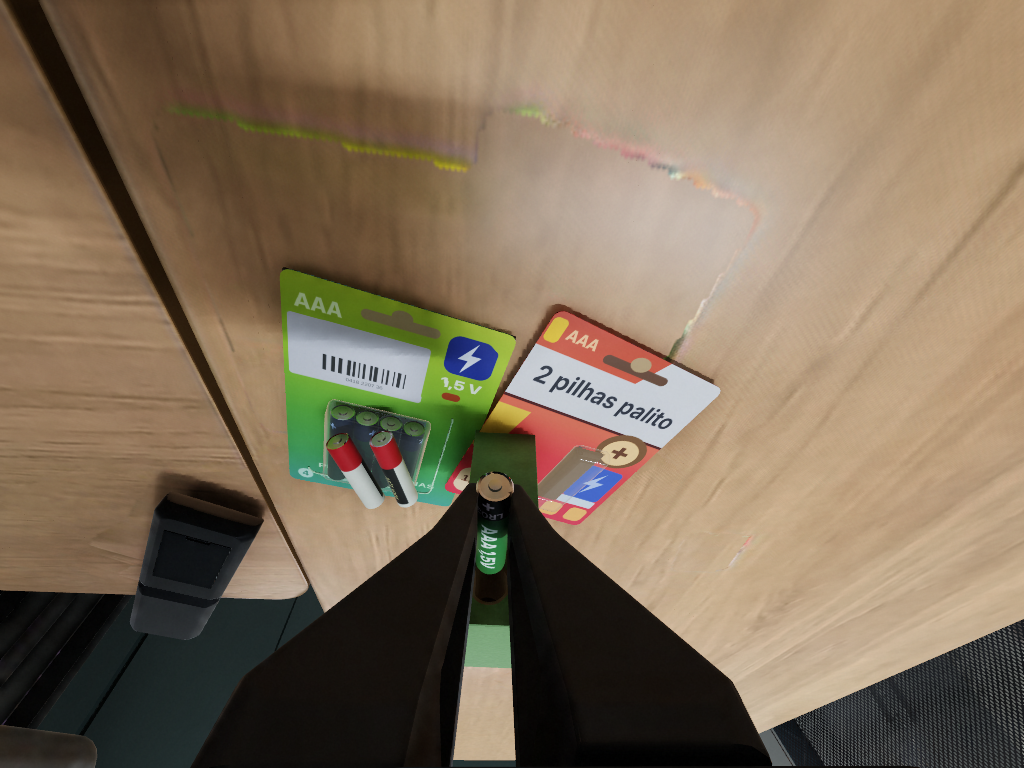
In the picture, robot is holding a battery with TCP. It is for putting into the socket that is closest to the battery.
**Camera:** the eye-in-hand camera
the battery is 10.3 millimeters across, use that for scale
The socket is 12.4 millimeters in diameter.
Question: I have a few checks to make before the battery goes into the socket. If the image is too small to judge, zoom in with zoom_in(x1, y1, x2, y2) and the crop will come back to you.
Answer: zoom_in(420, 440, 570, 590)
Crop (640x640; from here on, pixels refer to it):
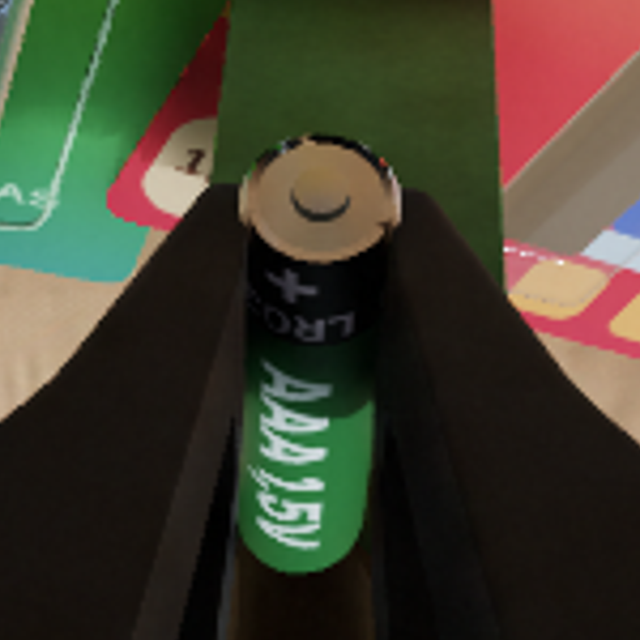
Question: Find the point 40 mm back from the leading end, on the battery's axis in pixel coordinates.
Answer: [318, 226]
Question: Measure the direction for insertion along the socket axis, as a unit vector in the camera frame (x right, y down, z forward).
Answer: [-0.08, 0.78, 0.62]
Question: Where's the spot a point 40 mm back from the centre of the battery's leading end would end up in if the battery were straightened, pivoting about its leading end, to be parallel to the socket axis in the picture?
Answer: [324, 207]
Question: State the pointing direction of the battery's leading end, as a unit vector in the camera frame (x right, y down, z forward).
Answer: [-0.07, 0.76, 0.65]
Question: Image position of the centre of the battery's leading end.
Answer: [300, 511]
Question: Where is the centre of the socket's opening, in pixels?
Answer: [296, 607]
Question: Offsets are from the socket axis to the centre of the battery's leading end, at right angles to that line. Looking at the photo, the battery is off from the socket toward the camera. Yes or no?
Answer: No
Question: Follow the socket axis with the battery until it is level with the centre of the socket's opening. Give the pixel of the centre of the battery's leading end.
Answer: [298, 526]
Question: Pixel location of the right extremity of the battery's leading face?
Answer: [363, 515]
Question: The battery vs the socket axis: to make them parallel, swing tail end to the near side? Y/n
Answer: No
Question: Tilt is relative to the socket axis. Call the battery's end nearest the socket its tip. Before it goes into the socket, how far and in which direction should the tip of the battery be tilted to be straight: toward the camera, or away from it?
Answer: 2° toward the camera
